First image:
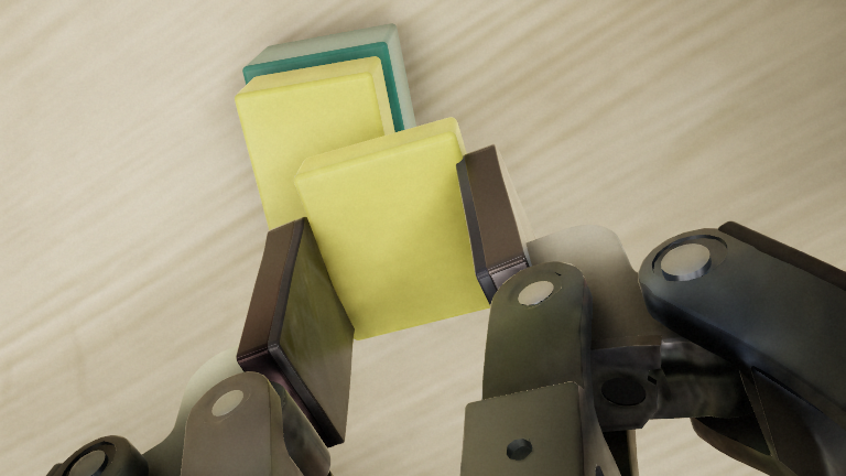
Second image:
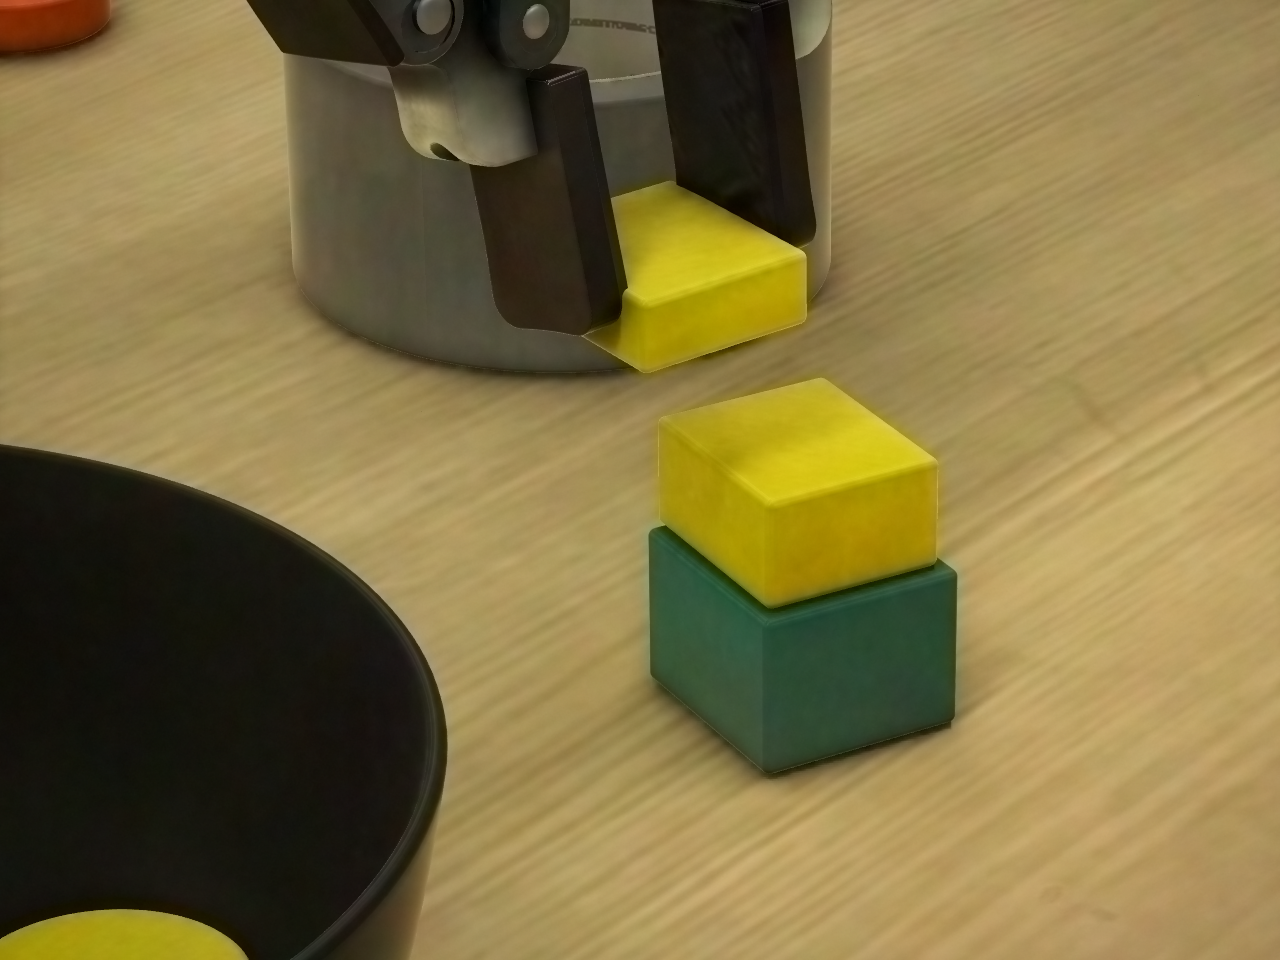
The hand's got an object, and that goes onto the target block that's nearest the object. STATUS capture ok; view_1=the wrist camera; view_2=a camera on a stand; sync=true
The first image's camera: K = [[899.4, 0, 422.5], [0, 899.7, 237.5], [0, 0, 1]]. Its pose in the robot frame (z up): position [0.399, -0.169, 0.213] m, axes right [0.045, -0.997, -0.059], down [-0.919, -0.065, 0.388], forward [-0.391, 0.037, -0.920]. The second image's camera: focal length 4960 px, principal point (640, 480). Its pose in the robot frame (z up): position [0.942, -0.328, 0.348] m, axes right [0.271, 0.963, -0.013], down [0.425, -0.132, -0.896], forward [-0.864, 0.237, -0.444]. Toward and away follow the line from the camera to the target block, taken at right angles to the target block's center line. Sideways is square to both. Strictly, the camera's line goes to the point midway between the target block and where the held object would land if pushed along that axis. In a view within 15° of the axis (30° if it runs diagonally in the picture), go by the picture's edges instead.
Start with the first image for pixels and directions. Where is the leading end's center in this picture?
(405, 219)

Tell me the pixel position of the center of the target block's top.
(319, 162)

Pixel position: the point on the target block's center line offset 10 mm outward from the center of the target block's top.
(310, 178)

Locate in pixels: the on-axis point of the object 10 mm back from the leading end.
(401, 241)

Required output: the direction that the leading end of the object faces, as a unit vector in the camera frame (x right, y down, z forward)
[0.05, -0.38, 0.92]

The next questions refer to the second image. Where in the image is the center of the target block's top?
(796, 437)

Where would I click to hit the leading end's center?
(659, 310)

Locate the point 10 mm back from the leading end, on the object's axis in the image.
(658, 245)

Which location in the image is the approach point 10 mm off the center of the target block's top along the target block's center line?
(796, 372)

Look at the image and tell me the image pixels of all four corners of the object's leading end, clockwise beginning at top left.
(510, 298), (673, 247), (810, 323), (644, 377)

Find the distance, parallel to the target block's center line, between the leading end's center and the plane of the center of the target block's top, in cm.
2.1 cm

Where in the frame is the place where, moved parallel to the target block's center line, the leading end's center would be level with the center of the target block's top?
(660, 446)

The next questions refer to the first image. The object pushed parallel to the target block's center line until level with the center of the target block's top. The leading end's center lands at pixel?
(413, 181)

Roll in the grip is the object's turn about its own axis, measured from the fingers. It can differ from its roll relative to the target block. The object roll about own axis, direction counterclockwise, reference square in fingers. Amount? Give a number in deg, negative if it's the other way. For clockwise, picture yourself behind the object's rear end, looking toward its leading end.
-5.8

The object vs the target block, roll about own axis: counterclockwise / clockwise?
Counterclockwise

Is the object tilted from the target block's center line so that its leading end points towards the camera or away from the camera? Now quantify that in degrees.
Away, 0.5 degrees
